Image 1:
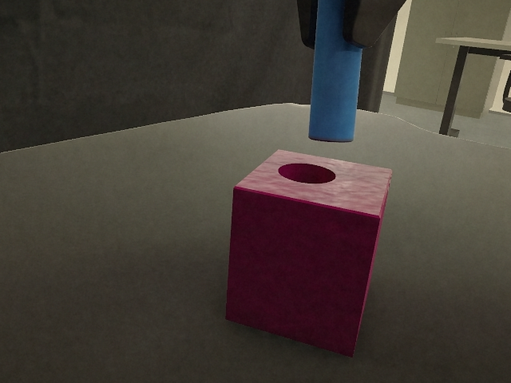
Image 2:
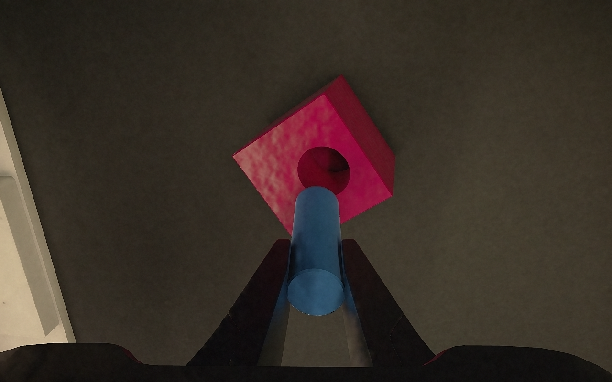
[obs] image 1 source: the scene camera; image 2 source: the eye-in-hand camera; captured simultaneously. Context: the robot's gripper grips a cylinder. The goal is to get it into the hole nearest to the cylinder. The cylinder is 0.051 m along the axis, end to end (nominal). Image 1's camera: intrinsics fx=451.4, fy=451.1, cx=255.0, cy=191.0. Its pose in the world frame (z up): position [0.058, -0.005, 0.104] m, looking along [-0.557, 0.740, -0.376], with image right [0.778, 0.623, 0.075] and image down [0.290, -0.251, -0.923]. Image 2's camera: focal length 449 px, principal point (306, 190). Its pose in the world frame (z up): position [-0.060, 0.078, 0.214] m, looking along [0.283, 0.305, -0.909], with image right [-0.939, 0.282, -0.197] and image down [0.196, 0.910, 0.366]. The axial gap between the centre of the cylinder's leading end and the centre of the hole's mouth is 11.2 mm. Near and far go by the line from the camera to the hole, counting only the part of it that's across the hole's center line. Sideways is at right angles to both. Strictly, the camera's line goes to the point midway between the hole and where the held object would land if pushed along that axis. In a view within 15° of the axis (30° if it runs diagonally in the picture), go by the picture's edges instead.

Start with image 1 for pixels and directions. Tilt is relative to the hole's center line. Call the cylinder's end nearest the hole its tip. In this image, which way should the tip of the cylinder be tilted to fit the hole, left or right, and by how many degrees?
Left, 3 degrees
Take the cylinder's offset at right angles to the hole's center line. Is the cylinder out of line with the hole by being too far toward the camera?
No
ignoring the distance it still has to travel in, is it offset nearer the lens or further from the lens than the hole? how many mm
further from the lens, 6.0 mm
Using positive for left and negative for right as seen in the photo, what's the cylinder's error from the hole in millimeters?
-6.9 mm
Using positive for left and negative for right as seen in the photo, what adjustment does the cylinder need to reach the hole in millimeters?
+6.9 mm
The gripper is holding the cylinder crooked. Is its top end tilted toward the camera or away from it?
away
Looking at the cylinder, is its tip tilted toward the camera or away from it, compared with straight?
toward
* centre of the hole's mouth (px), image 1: (306, 172)
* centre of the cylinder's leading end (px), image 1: (330, 140)
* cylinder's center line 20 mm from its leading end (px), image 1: (335, 82)
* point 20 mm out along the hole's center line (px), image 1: (313, 117)
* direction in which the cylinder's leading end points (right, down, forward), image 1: [-0.05, 0.98, 0.20]
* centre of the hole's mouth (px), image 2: (323, 172)
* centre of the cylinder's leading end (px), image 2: (317, 205)
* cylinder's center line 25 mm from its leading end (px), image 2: (316, 241)
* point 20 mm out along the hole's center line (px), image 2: (314, 191)
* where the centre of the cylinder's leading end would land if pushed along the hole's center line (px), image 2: (321, 193)
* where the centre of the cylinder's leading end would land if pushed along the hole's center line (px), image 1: (326, 169)
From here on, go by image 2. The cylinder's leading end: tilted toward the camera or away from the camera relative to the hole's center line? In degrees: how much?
toward, 1 degree
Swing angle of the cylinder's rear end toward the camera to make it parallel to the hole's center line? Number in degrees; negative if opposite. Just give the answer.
1
